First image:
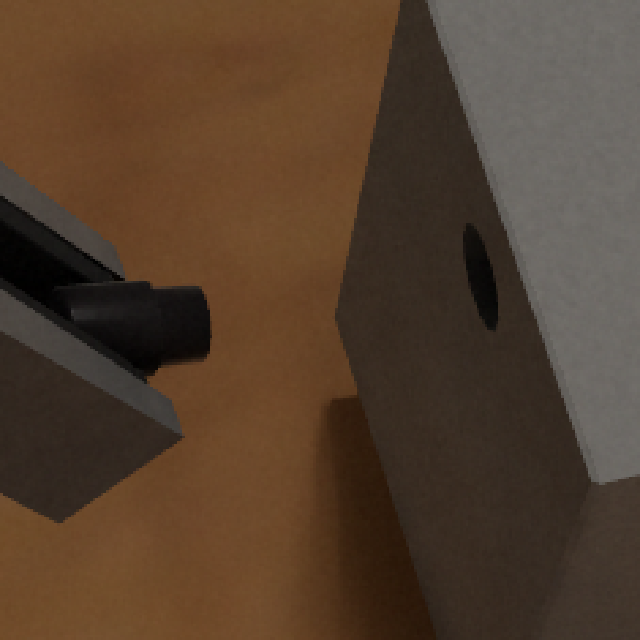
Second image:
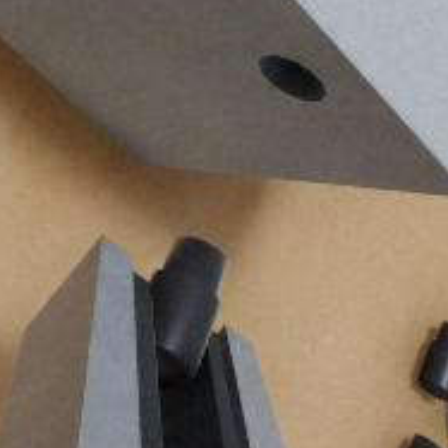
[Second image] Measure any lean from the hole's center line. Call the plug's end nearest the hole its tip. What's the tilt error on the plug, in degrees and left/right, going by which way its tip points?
5° left

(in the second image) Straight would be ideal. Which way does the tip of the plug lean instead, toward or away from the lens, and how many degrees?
Away from the lens, 12°

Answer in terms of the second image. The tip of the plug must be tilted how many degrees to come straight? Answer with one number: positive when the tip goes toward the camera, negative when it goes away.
+12°

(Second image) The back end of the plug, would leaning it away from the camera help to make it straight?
Yes

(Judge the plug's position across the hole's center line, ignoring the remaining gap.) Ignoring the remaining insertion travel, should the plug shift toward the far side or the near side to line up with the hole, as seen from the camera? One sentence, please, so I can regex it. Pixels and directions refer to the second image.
It should shift toward the far side.

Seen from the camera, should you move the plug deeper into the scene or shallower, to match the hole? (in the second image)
Deeper

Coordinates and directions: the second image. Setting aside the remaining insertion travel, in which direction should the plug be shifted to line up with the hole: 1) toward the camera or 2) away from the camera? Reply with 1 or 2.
2
